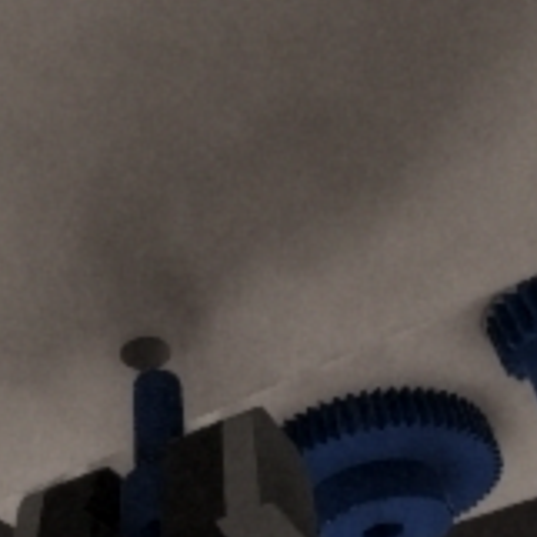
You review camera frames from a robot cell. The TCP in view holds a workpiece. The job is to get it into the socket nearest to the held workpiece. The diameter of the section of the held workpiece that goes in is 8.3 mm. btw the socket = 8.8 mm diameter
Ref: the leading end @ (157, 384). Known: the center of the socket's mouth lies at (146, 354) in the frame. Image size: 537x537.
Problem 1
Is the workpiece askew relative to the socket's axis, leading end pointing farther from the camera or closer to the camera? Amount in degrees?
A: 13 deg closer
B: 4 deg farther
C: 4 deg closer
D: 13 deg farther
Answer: B

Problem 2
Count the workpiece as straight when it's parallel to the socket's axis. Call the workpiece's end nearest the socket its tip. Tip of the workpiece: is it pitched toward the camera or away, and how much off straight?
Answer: Away, 4°

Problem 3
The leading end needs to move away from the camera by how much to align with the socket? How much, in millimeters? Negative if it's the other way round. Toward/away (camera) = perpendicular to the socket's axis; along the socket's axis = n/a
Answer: 0

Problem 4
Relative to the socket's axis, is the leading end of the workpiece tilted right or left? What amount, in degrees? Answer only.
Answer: Right, 1 deg

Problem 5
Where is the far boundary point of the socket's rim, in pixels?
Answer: (147, 370)

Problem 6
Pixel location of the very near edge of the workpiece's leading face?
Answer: (156, 367)

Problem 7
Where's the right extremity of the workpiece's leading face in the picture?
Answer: (181, 383)

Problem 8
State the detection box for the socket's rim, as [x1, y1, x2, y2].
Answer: [120, 337, 171, 370]

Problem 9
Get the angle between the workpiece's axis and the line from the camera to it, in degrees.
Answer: 48 deg

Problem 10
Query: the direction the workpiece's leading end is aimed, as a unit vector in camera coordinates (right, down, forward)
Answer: [-0.07, -0.73, 0.68]

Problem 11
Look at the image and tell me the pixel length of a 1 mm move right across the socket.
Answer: 5.7

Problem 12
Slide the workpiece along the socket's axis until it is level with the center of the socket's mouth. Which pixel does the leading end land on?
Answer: (155, 354)

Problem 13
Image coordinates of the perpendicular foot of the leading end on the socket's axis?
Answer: (148, 385)
